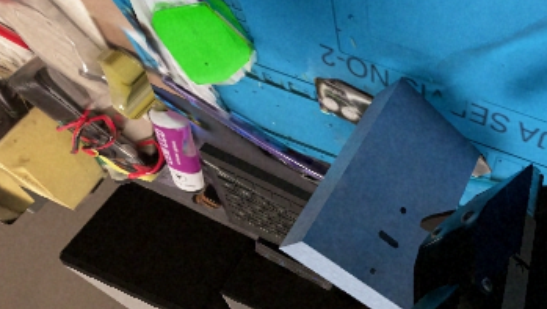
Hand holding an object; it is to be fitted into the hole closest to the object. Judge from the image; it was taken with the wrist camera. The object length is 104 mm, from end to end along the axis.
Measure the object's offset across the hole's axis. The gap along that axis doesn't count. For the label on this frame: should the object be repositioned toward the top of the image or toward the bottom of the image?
Bottom
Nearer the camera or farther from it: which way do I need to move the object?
Nearer the camera.
